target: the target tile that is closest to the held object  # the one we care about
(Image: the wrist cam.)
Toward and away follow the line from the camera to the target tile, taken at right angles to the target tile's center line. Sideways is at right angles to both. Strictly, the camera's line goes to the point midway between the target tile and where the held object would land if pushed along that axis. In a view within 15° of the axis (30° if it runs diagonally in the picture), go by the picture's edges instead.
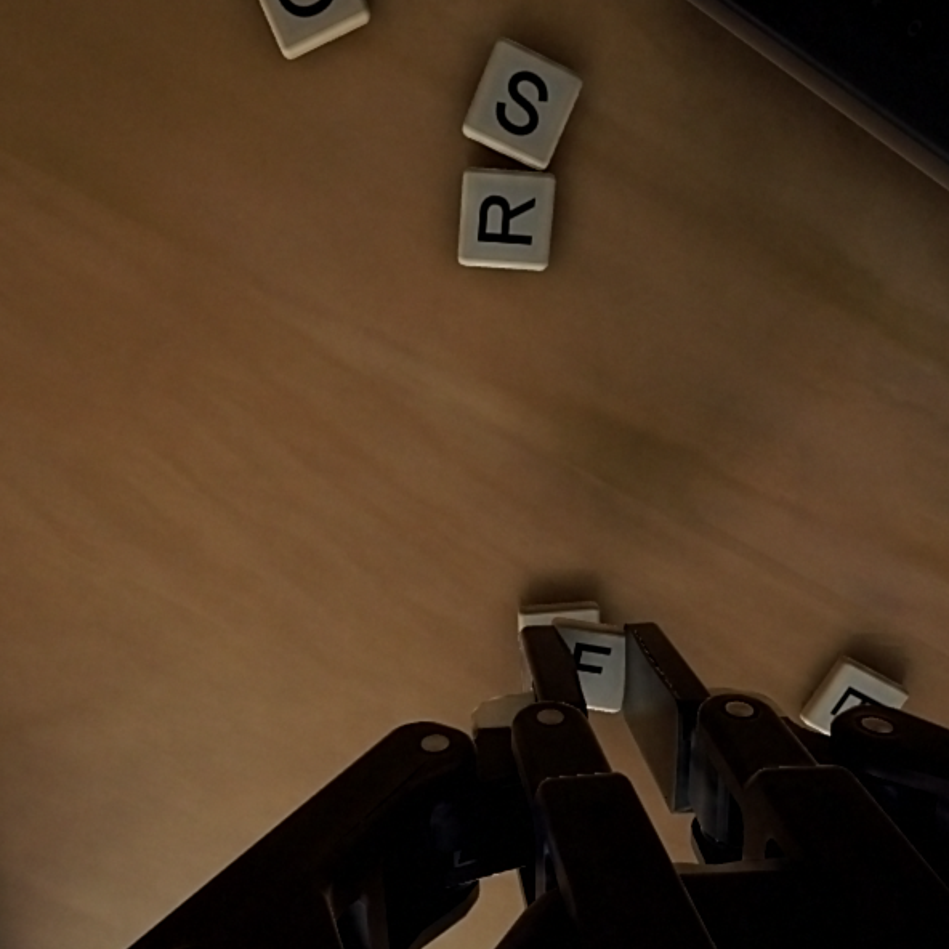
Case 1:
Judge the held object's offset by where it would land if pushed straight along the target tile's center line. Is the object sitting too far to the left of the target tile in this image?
No

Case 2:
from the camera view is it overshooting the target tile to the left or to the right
to the right

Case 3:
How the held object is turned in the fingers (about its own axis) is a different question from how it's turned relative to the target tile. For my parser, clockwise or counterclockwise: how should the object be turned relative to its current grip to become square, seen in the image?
counterclockwise

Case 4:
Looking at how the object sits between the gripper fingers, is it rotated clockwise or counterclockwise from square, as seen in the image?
Clockwise

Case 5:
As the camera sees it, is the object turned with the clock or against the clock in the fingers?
with

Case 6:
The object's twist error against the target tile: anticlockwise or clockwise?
The twist error is clockwise.
